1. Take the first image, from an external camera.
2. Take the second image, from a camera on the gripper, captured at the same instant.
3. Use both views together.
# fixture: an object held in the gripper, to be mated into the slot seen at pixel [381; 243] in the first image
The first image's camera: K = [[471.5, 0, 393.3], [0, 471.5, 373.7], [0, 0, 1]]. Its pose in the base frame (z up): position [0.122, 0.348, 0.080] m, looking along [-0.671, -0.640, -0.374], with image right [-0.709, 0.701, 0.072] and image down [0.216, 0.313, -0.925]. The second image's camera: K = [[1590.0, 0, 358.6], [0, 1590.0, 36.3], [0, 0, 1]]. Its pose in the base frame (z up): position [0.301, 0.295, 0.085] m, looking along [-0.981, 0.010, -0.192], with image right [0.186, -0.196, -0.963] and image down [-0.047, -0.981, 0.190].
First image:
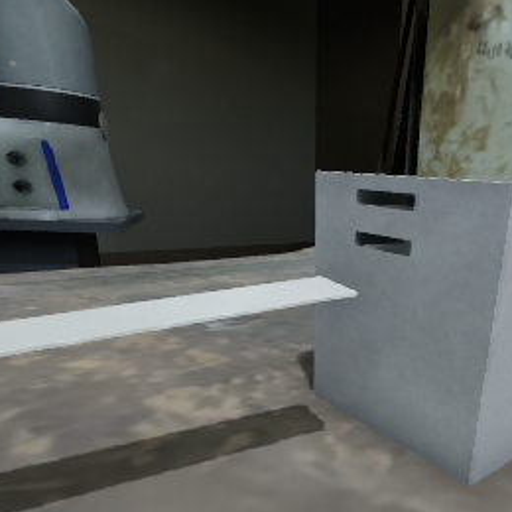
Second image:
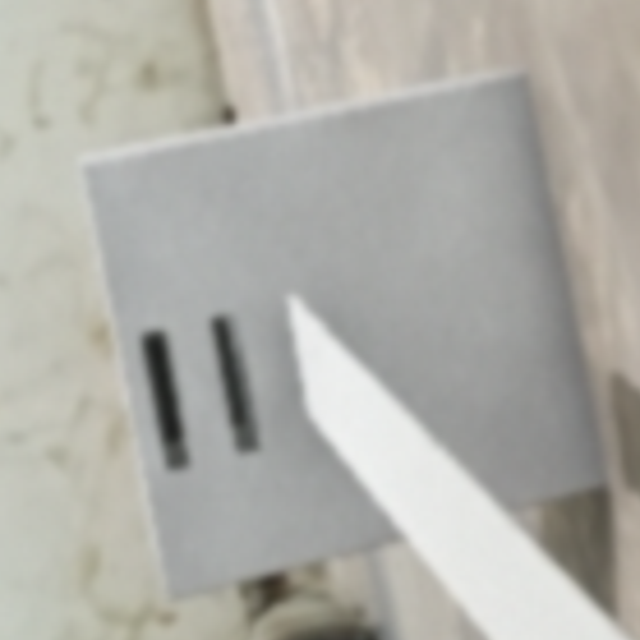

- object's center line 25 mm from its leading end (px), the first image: (247, 299)
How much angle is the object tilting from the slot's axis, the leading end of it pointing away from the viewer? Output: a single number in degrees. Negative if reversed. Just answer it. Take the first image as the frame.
-11
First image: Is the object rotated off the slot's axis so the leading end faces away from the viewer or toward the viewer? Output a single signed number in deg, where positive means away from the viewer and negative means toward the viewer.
-11
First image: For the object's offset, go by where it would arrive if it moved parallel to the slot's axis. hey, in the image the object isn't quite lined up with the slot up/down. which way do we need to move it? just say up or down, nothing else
up
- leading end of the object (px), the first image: (338, 285)
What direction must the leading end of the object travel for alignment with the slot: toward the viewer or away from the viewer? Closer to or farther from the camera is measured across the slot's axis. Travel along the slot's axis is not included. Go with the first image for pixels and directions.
away
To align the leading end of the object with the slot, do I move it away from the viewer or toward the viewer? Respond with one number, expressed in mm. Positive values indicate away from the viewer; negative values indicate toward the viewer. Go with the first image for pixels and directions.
4
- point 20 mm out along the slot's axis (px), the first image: (328, 245)
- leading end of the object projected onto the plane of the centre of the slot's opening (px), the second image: (283, 337)
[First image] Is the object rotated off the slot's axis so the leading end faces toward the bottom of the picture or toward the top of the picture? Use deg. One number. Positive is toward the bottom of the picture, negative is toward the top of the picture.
-3
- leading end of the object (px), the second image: (301, 355)
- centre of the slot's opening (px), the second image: (236, 383)
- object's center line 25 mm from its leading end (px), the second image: (346, 405)
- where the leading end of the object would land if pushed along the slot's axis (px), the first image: (393, 279)
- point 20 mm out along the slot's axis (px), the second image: (249, 404)
